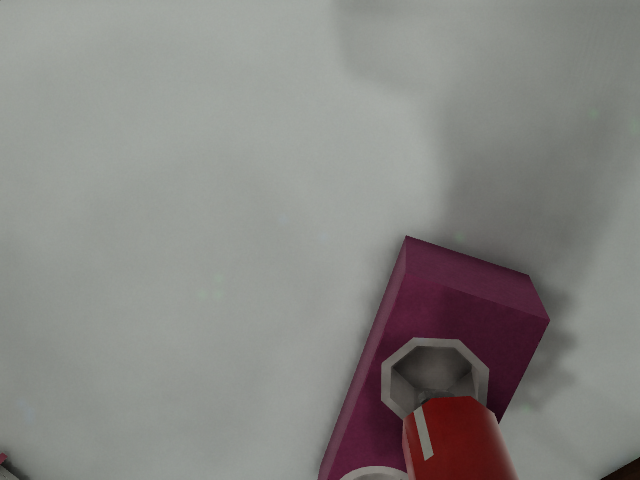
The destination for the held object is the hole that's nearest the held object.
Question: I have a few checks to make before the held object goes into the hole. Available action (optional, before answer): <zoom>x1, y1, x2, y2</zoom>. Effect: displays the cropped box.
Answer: <zoom>330, 260, 550, 480</zoom>
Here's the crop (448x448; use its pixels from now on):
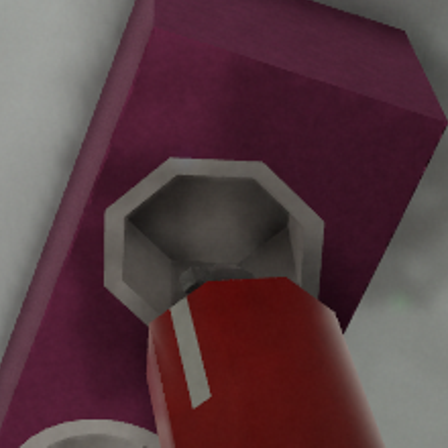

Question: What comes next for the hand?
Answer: Tilt the held object's tail end 9 degrees left and 14 degrees toward the camera, pivoting on its leading end. Shift the held object 1 mm left and 5 mm toward the camera. Then push it straight in.
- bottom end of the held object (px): (221, 282)
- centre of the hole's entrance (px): (211, 254)
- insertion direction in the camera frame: [0.14, -0.33, 0.93]
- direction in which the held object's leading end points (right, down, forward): [-0.05, -0.53, 0.85]
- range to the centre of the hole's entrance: 25.3 cm
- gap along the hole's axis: 2 mm
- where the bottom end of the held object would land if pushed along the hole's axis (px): (220, 275)
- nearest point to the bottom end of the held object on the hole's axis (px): (212, 260)
